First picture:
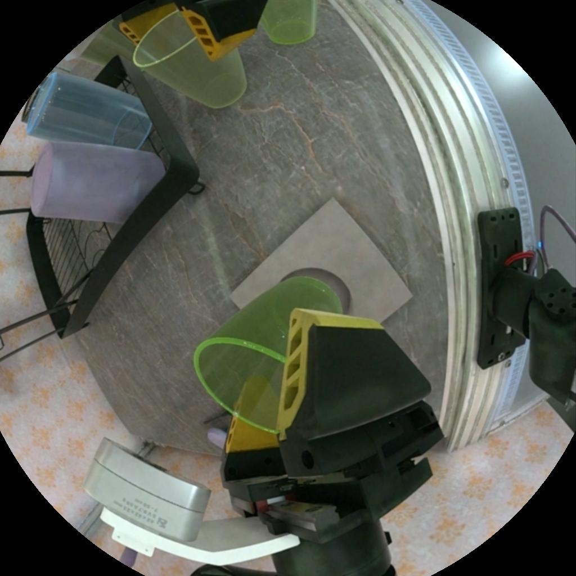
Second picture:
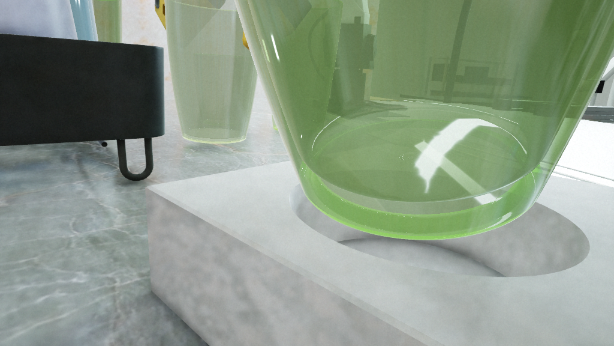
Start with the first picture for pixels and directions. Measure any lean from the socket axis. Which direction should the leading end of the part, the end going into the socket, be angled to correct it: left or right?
left
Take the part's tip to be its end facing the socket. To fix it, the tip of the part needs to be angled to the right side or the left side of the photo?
It needs to be angled to the left side.
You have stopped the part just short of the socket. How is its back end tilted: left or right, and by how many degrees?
Left, 9°
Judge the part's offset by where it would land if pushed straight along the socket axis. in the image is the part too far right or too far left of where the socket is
too far left
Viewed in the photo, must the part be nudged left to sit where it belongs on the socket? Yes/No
No
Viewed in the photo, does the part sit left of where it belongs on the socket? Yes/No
Yes
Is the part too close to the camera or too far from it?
Too close
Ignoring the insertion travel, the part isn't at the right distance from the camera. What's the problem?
It's too close to the camera.
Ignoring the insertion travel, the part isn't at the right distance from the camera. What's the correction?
Move it farther from the camera.
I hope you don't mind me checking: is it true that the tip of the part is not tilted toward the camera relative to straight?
No
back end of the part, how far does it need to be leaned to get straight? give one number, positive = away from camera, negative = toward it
-16°
